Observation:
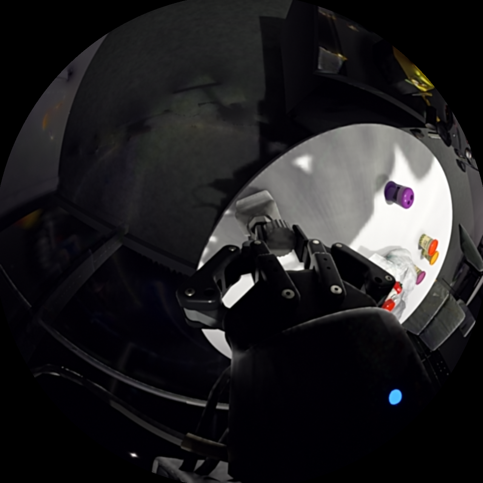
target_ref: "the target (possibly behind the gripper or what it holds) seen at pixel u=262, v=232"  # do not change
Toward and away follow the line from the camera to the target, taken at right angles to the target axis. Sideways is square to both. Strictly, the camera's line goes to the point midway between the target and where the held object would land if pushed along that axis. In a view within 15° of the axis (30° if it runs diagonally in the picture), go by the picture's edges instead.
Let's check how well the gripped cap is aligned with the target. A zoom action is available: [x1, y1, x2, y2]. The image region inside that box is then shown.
[230, 160, 330, 260]
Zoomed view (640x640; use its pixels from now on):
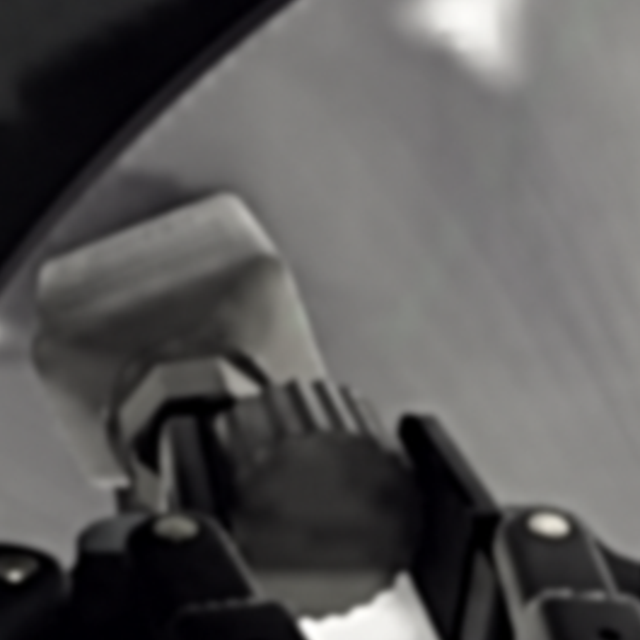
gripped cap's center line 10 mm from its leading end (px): (309, 504)
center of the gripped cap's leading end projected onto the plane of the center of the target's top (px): (287, 451)
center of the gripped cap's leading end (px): (297, 474)
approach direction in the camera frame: [0.01, -0.46, 0.89]
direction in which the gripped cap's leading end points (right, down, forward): [0.01, -0.47, 0.88]
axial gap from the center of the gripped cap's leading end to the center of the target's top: 8.9 mm
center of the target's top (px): (204, 466)
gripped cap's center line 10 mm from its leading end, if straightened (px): (309, 503)
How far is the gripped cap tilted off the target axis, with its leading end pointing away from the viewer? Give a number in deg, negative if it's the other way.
-0.5
